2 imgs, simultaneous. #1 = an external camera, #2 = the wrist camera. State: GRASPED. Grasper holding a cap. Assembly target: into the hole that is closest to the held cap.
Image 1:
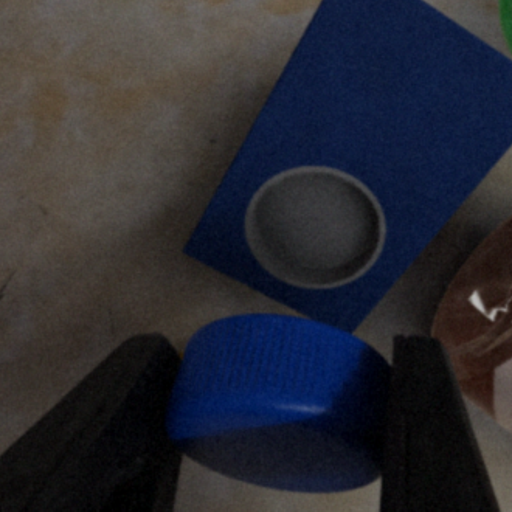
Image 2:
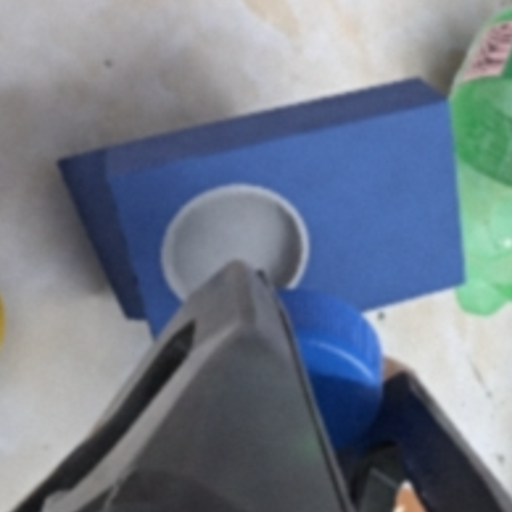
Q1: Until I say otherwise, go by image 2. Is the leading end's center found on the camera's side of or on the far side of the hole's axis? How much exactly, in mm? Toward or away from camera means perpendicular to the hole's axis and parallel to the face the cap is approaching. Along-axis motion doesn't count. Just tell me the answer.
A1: Camera's side, 2.4 mm
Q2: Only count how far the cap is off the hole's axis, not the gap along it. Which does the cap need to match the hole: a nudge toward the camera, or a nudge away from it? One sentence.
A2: It needs a nudge away from the camera.
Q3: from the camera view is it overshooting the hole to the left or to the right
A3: to the right
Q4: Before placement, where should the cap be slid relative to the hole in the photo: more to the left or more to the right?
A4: It should be slid more to the left.
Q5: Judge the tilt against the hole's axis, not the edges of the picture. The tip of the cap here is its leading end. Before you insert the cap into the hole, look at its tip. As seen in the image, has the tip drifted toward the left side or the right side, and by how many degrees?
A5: The right side, 17 degrees
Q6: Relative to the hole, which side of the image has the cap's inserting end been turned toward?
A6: Right
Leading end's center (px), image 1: x=289, y=373
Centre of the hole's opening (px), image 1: x=314, y=231
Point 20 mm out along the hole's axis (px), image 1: x=308, y=281
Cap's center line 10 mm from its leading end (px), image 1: x=275, y=447
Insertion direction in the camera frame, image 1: [0.07, -0.44, 0.89]
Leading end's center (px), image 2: x=294, y=357
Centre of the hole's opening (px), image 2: x=235, y=254
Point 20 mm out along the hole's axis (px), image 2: x=250, y=297
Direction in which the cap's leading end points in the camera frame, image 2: [0.01, -0.47, 0.88]
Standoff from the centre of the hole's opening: 48.0 mm
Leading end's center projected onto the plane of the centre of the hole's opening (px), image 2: x=248, y=239
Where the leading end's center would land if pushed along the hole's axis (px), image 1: x=311, y=214
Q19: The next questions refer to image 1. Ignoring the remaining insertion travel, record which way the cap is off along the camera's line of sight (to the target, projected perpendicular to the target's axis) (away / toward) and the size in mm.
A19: Toward, 4.4 mm
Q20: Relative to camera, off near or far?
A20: Near
